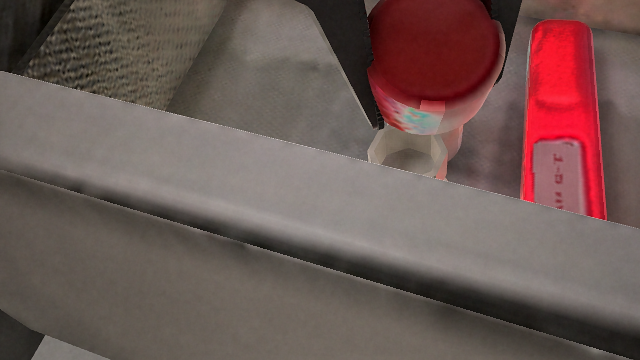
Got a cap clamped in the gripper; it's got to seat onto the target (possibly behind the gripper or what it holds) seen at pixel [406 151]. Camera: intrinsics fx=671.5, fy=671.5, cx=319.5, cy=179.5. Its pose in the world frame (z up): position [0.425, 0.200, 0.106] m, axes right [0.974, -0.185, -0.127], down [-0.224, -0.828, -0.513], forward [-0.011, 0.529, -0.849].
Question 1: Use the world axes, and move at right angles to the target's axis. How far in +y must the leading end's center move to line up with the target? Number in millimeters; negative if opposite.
+7

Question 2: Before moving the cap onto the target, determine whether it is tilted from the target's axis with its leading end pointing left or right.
left

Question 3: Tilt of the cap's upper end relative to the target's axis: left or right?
right

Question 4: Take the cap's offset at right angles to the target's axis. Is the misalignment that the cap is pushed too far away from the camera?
No

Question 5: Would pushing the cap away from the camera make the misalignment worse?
No

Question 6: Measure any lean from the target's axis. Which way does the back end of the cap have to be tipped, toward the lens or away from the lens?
Away from the lens

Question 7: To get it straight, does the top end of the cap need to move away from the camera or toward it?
Away

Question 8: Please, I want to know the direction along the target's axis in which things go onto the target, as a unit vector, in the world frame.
[0.00, 0.00, -1.00]
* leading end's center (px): x=424, y=74
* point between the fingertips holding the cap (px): x=431, y=105
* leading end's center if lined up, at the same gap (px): x=403, y=47
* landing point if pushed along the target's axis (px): x=423, y=175
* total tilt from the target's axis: 16°
